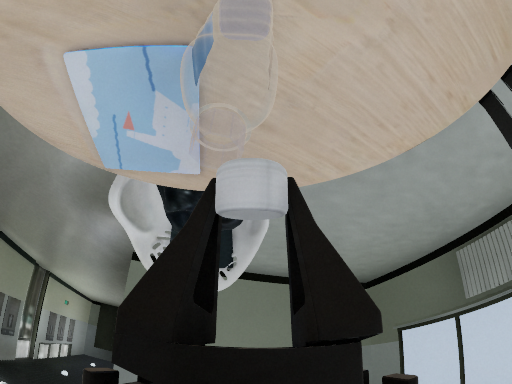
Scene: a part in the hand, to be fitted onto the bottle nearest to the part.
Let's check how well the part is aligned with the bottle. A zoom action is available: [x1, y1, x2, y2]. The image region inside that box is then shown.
[140, 70, 380, 310]
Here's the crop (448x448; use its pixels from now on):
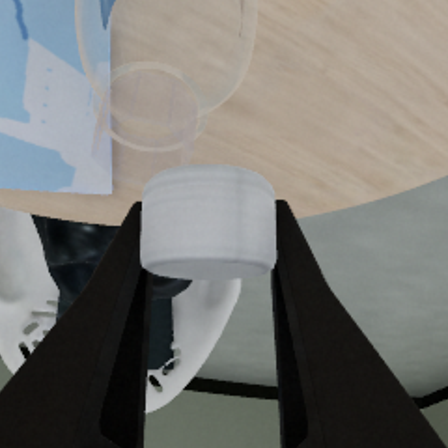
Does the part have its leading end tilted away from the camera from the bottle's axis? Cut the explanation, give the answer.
no
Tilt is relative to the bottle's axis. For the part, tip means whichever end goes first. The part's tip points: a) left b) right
a
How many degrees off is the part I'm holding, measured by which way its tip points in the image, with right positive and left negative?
-4°
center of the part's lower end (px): (208, 184)
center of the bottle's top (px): (140, 153)
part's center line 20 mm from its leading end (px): (207, 264)
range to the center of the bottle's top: 12.7 cm
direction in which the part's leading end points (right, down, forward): [0.01, -0.97, 0.24]
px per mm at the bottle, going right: 3.9
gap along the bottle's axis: 7.2 mm
